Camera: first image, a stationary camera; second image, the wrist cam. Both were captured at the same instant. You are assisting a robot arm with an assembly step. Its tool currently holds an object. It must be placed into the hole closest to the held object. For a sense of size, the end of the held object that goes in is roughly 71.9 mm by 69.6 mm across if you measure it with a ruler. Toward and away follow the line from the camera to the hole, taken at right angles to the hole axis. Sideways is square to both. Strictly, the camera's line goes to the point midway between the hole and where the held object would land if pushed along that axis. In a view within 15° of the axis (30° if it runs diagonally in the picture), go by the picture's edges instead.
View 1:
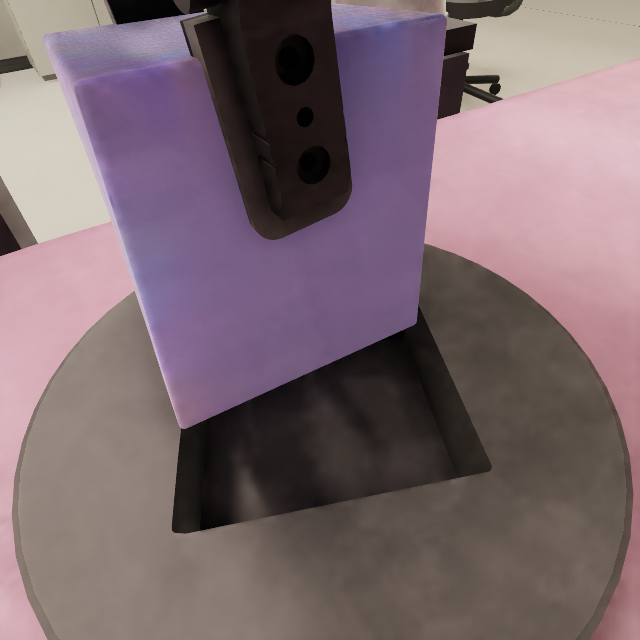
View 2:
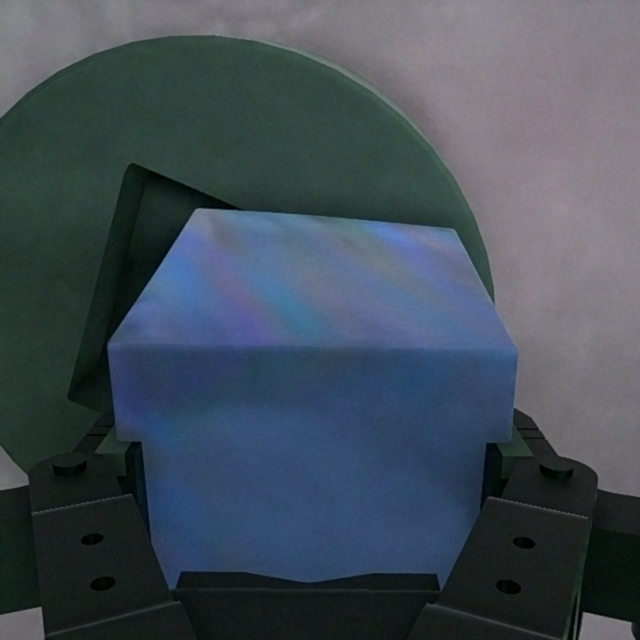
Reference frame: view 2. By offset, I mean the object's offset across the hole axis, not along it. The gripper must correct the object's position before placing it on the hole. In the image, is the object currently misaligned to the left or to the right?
To the right
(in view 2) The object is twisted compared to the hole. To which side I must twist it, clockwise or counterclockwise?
Clockwise
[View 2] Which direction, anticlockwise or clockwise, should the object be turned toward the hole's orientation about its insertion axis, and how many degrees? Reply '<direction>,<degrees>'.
clockwise,19
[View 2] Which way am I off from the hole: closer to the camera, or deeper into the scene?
Closer to the camera.
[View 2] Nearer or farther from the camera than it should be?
nearer
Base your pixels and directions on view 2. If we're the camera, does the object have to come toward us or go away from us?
away from us
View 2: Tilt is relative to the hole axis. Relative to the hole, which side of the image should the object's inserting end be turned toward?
Right
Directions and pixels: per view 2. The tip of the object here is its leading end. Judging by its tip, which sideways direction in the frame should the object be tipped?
Right
